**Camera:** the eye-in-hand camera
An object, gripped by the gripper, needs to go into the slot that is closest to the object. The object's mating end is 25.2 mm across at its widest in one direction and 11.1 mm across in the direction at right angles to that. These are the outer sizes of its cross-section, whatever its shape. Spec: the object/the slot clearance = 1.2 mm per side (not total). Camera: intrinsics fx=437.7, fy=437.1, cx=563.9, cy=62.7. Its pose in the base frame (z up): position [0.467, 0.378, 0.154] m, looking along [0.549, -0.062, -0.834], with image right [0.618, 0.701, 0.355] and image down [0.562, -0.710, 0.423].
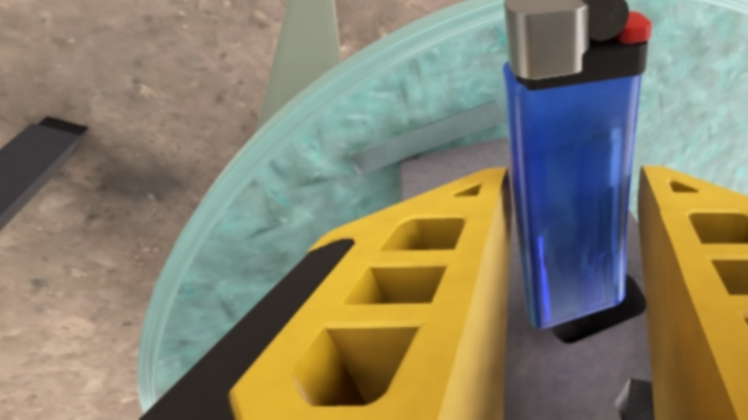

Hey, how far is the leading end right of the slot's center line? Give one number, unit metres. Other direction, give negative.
-0.006
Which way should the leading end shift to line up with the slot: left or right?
right
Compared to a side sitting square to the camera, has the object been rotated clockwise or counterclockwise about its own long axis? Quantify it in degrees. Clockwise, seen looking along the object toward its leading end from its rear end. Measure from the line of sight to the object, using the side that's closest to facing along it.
17 deg counterclockwise
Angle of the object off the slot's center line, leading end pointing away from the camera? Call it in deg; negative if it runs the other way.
2
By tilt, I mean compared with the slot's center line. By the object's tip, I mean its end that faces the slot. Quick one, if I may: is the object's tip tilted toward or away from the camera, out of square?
Away
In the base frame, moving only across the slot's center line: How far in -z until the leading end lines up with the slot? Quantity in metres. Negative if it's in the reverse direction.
0.004
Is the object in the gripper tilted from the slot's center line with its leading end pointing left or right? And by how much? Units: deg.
0 deg
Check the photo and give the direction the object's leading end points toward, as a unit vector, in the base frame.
[0.76, -0.65, -0.02]
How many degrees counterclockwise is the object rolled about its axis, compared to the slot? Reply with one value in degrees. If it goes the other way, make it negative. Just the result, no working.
-5
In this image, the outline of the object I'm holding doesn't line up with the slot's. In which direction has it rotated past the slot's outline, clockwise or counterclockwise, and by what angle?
Clockwise, 5°.
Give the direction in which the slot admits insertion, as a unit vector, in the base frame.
[0.75, -0.67, 0.00]
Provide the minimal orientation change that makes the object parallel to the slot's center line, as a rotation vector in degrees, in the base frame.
[-1, -1, -1]
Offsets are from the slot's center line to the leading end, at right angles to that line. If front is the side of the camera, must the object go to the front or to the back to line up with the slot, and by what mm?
To the back, 7 mm.
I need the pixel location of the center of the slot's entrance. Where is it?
(597, 307)
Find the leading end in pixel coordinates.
(575, 298)
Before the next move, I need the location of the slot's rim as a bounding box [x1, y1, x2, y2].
[545, 274, 645, 342]
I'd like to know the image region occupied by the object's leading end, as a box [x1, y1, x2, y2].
[525, 270, 623, 330]
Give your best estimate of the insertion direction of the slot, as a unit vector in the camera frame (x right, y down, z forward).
[-0.01, 0.89, 0.45]
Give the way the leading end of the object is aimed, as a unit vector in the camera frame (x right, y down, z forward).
[0.00, 0.88, 0.47]
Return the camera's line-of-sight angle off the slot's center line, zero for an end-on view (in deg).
34
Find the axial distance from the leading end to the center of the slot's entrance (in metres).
0.013
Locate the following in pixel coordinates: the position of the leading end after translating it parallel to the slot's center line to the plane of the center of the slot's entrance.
(574, 329)
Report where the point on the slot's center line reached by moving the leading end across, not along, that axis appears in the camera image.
(599, 276)
